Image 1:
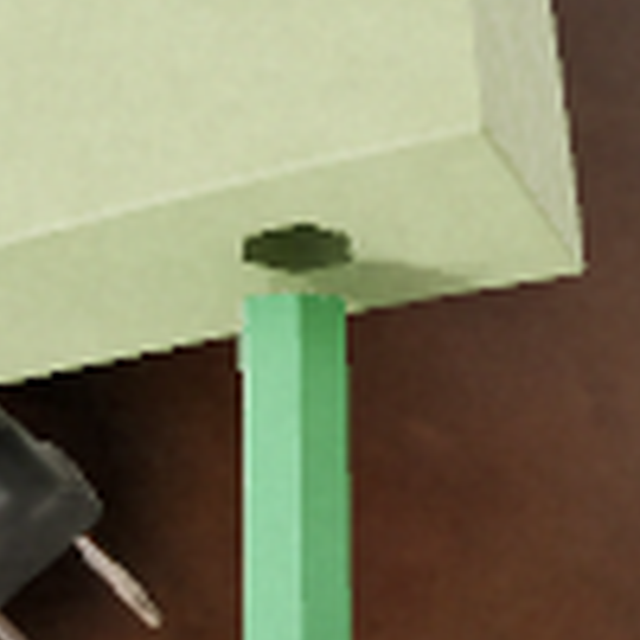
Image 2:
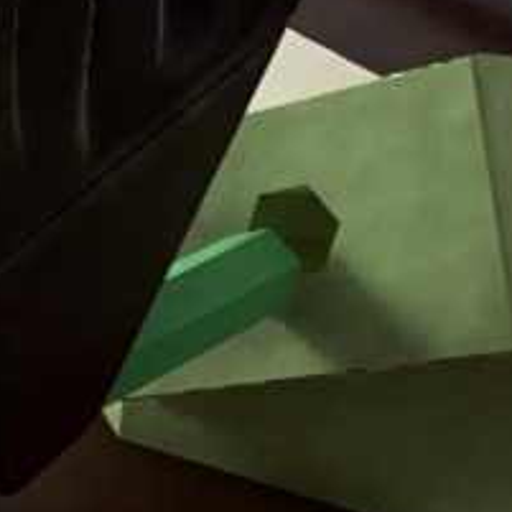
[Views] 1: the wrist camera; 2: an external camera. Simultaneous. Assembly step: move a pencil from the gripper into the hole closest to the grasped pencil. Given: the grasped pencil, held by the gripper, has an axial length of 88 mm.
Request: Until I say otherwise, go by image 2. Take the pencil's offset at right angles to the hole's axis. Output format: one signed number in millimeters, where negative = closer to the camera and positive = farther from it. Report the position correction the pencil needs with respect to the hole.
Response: -1.6
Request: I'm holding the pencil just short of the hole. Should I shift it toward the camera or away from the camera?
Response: I should shift it toward the camera.
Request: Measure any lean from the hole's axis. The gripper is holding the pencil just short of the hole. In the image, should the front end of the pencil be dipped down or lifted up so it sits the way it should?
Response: down
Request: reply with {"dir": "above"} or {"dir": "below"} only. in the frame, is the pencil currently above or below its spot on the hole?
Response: {"dir": "below"}
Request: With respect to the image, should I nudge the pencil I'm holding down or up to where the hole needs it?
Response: up
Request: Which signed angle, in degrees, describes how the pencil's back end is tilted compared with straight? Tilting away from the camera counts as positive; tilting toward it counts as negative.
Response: +6°
